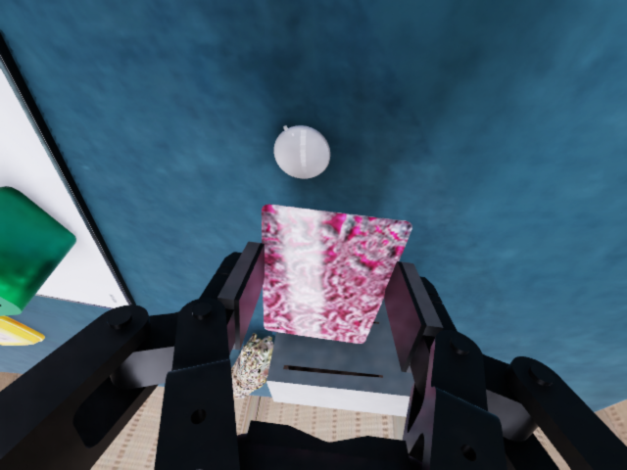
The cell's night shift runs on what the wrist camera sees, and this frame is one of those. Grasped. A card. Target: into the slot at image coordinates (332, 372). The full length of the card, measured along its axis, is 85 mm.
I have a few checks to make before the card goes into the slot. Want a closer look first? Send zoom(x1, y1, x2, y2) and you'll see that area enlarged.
zoom(210, 120, 490, 400)
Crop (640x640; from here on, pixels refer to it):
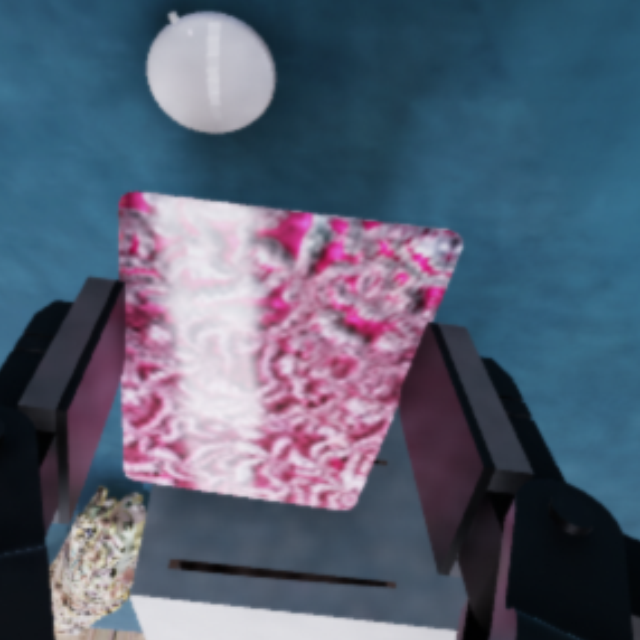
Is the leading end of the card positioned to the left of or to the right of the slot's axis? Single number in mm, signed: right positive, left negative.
-12.4
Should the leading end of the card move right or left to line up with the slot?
right
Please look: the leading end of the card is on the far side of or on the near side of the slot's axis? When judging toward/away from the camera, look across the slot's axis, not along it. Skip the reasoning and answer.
far side
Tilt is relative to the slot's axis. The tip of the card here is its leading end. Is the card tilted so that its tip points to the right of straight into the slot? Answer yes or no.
no
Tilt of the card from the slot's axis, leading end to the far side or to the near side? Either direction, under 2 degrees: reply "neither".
near side
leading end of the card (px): [238, 495]
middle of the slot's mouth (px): [281, 574]
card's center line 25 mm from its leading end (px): [249, 434]
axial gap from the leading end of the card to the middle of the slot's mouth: 34.1 mm
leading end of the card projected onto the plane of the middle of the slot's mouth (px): [238, 547]
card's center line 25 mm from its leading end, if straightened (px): [237, 444]
